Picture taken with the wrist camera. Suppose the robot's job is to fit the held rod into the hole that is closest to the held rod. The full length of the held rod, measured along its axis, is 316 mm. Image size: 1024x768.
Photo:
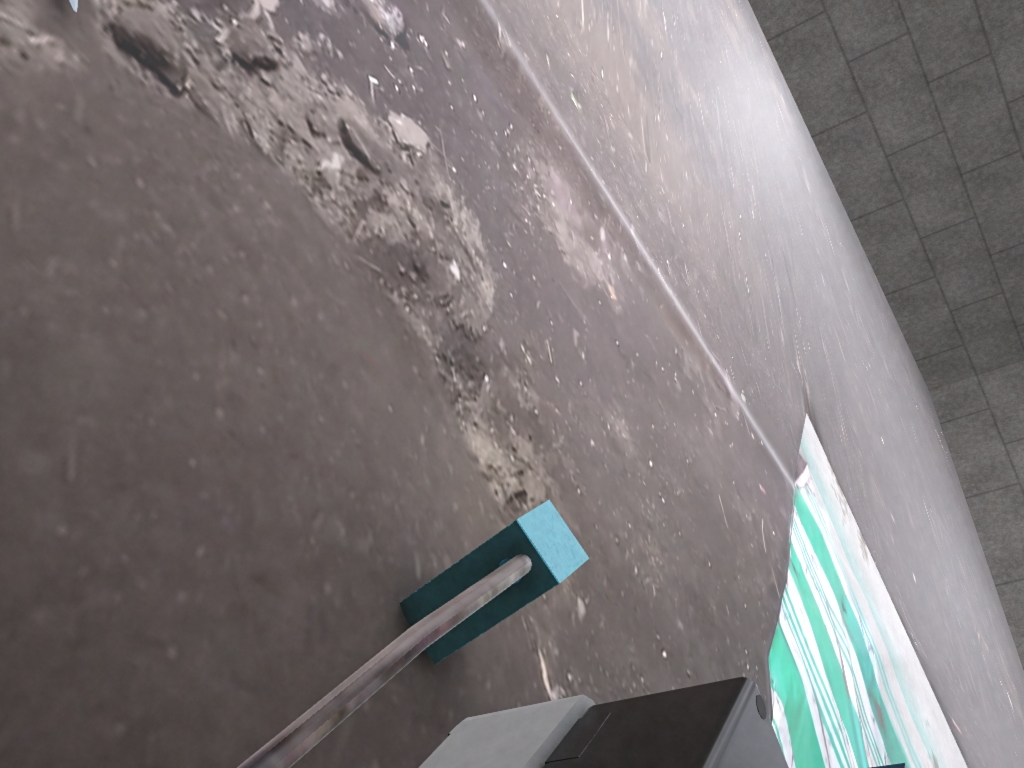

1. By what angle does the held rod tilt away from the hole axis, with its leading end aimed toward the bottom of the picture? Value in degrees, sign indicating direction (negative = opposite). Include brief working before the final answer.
Leading end at (524, 562)
50 mm back along its center line: (463, 608)
If it were straight, that would be at (463, 606)
The difference has a component of 1.8 px toward the bottom of the picture
At about 2.94 px/mm, that's 1.8 / 2.94 = 0.6 mm
Its tail end leans asin(0.6 / 50) = 1° that way, so its leading end points toward the top of the picture
Answer: -1
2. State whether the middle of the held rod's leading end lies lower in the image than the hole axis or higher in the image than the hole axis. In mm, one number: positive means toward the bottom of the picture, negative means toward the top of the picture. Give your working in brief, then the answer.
Leading end at (524, 562), hole at (510, 571)
Gap along the axis ≈ 0.0 mm
Pushed straight in, it lands at (524, 562)
Its miss has a component of 11.2 px toward the top of the picture
Scale that way ≈ 2.56 px/mm
Offset = 11.2 / 2.56 = 4.4 mm
Answer: -4.4
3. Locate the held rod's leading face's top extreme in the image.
(524, 553)
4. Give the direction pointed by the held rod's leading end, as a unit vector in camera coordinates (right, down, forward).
[0.41, -0.13, 0.90]
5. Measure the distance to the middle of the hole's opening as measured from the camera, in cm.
36.0 cm
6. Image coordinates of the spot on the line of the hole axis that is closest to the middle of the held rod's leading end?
(510, 571)
